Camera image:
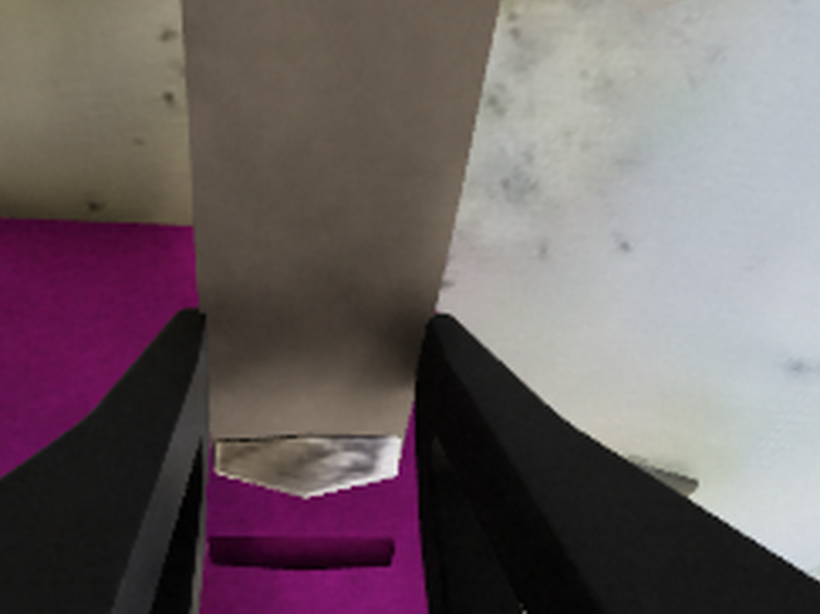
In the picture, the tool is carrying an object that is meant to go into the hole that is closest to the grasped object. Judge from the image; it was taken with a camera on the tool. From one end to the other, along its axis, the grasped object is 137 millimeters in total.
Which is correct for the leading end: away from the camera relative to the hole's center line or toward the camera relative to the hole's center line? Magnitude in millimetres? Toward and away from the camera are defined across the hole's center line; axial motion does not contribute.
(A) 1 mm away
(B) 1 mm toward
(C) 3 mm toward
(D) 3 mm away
D
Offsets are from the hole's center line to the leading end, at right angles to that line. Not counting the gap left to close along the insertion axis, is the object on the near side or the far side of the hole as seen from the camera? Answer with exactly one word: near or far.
far
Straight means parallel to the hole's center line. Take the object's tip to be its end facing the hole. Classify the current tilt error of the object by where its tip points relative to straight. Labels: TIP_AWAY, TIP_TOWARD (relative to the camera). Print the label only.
TIP_AWAY
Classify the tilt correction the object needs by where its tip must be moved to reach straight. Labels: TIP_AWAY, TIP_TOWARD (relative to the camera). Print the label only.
TIP_TOWARD
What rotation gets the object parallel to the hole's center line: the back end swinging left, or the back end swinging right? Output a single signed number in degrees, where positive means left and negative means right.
-1
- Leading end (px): (305, 491)
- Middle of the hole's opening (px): (301, 553)
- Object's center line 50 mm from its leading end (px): (320, 274)
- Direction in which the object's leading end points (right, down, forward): [-0.09, 0.51, 0.86]
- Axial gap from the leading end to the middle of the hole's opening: 14 mm
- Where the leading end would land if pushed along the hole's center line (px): (300, 537)
